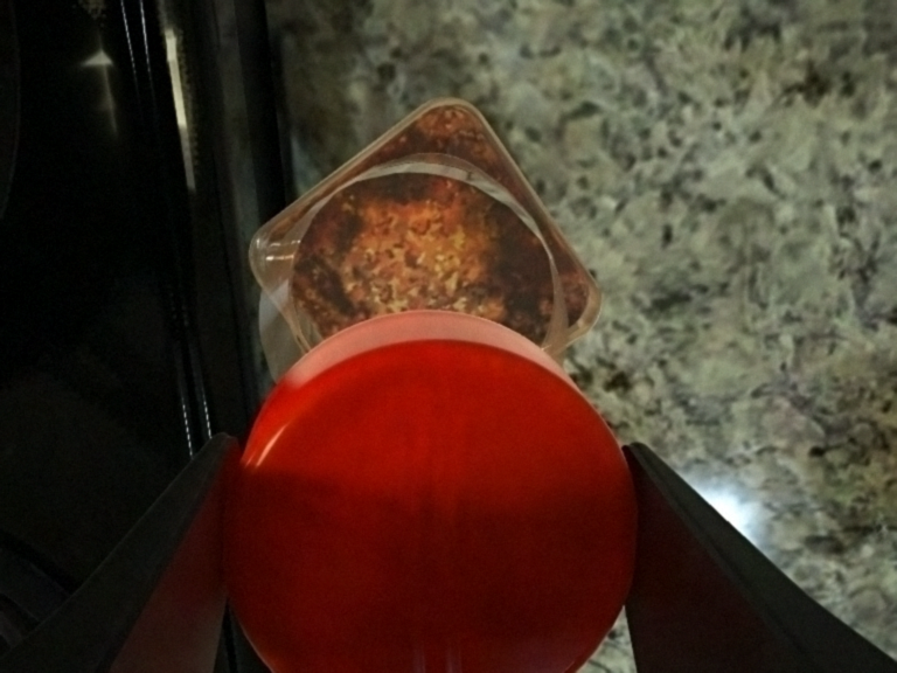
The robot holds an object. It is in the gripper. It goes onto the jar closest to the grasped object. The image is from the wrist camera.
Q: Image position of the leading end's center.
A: (425, 487)

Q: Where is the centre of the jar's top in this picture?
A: (412, 331)

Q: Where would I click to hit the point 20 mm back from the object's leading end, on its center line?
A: (435, 545)

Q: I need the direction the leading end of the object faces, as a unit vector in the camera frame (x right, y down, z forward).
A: [-0.10, -0.19, 0.98]

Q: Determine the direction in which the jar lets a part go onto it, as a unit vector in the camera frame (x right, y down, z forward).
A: [0.04, -0.29, 0.96]

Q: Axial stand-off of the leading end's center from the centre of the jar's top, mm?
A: 11 mm

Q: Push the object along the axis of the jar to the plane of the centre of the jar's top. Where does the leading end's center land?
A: (430, 456)

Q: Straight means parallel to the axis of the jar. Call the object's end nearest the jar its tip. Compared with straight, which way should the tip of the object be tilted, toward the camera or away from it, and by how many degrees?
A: Toward the camera, 7°

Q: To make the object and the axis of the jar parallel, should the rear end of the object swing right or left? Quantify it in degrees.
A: Left, 7°

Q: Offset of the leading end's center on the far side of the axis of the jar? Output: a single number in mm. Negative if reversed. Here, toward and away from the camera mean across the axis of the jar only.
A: 21

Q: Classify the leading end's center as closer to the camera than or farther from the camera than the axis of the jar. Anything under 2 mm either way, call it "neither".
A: Farther
